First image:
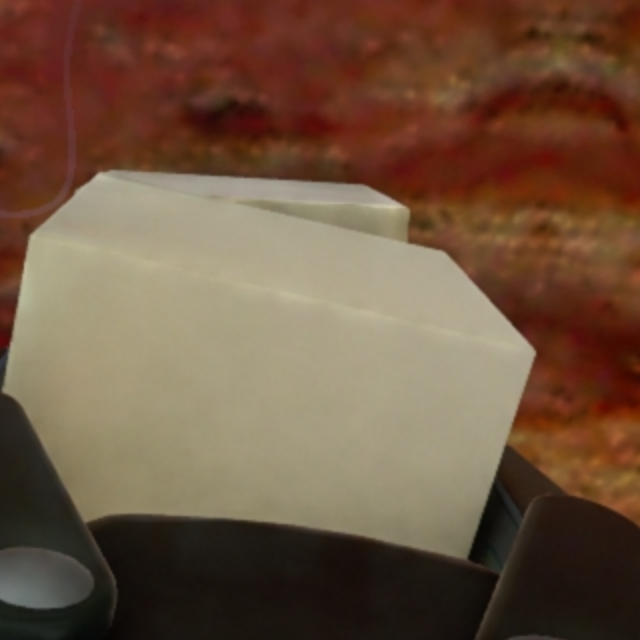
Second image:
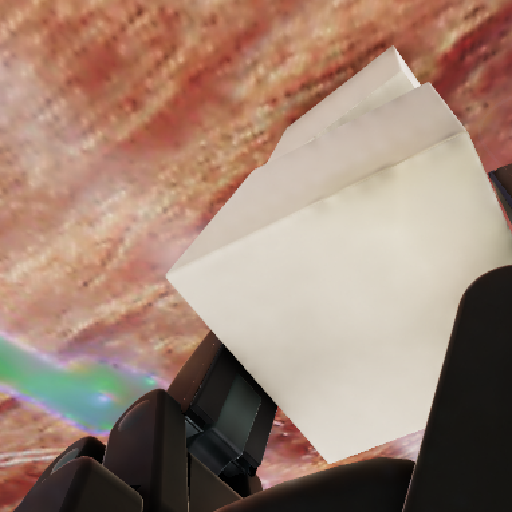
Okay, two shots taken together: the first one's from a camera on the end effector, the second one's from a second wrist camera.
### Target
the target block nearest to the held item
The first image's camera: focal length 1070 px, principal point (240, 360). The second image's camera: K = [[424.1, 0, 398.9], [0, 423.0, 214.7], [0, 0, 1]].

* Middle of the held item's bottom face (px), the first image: (234, 375)
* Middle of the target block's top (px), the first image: (233, 363)
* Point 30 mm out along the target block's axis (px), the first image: (234, 407)
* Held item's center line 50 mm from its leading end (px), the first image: (232, 493)
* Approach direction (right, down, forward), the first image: [-0.01, -0.23, 0.97]
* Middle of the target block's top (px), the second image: (383, 197)
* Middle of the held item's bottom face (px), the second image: (383, 208)
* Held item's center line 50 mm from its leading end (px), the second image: (382, 301)
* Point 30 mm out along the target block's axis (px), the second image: (386, 244)
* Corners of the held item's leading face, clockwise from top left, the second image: (252, 170), (429, 80), (501, 243), (347, 309)
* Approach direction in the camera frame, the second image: [-0.07, -0.48, 0.88]
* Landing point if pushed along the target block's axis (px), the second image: (382, 197)
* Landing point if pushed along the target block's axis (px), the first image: (234, 364)
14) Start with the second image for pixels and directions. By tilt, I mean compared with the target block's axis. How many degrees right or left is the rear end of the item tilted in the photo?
1.8° left.
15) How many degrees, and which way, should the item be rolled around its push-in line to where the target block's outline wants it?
9.7° counterclockwise.
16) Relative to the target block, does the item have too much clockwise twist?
Yes.
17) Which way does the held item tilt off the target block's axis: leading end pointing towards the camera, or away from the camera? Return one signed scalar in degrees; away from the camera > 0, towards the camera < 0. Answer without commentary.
3.7
